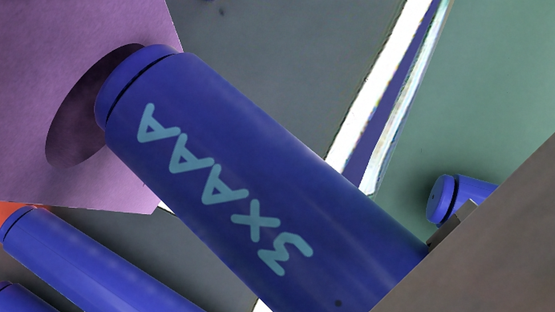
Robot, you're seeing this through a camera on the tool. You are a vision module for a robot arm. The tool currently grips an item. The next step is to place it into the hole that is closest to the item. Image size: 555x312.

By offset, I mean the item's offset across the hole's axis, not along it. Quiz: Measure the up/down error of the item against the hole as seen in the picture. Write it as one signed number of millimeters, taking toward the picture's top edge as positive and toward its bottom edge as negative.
+9.6 mm
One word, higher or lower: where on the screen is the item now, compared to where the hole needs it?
higher
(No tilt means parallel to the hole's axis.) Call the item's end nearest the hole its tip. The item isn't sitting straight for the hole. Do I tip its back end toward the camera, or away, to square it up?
Away
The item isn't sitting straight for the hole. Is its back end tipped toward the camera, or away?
Toward
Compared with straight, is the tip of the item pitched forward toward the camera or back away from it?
The tip is pitched back away from the camera.
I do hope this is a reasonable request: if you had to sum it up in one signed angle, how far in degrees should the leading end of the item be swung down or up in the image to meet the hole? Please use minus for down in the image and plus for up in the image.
-7°
